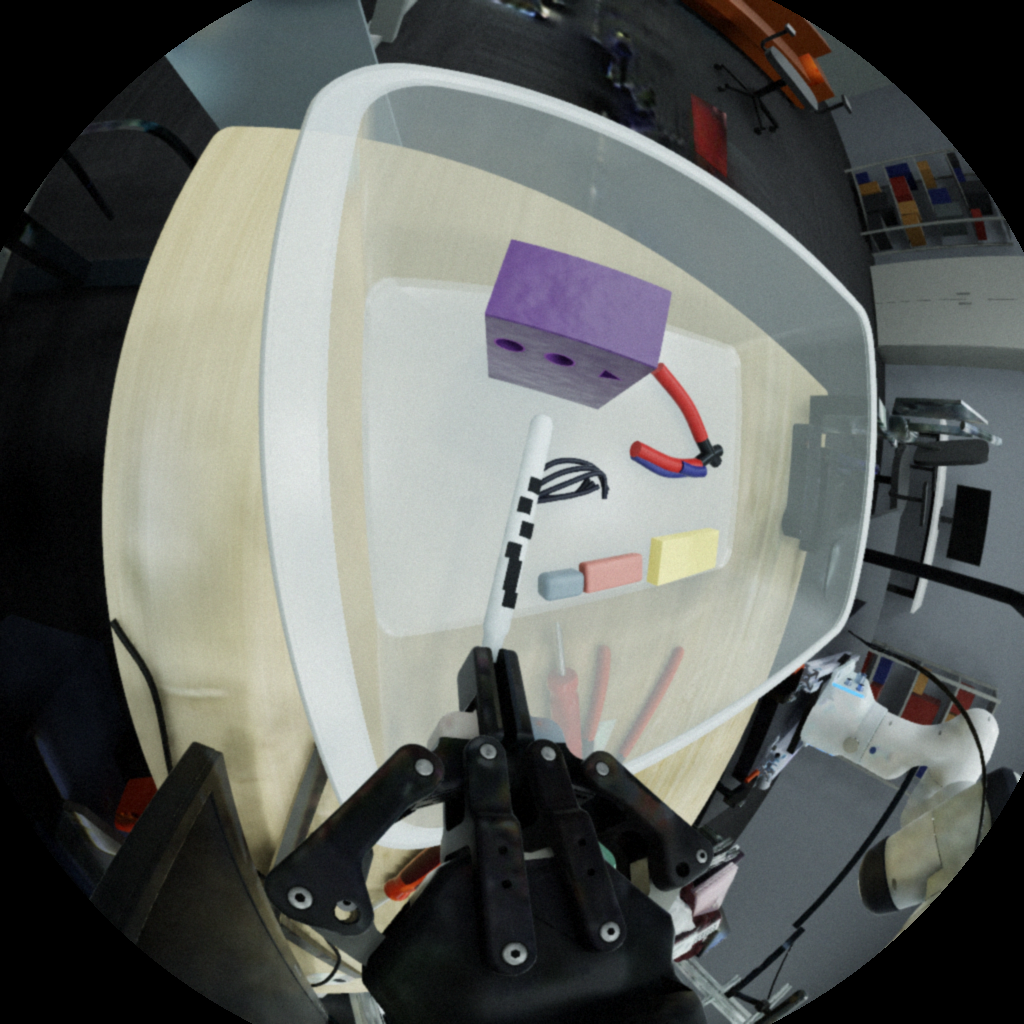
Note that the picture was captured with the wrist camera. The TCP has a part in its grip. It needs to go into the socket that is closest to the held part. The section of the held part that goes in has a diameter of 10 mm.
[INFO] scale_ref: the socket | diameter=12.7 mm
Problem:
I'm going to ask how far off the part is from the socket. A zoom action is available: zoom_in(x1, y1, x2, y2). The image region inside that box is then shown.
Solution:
zoom_in(410, 310, 630, 530)
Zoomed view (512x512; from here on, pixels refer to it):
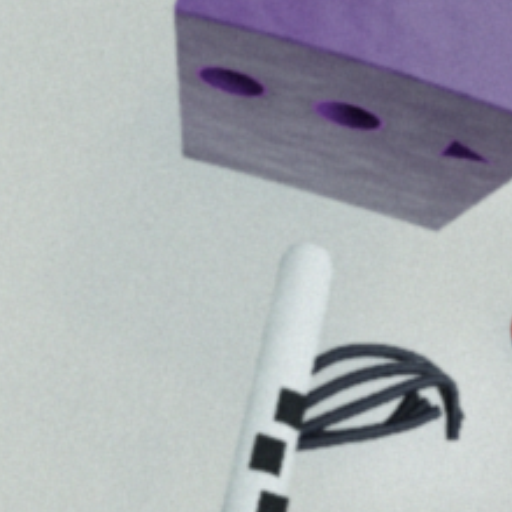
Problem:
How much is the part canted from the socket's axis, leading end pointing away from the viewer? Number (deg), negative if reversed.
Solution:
18
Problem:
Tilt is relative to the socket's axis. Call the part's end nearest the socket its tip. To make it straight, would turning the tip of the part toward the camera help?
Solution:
Yes
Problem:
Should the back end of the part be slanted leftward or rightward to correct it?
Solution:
It should be slanted leftward.
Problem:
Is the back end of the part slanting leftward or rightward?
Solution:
It slants rightward.
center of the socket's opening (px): [348, 115]
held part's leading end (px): [308, 254]
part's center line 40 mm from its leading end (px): [263, 458]
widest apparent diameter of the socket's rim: 66 px
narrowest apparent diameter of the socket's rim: 22 px
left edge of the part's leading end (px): [284, 248]
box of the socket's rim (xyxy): [316, 101, 380, 129]
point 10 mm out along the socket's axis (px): [335, 162]
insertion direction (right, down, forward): [0.27, -0.96, -0.06]
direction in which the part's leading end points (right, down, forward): [0.22, -0.94, 0.26]
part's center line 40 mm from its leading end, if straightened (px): [249, 463]
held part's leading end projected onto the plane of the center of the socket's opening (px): [348, 111]
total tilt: 18°
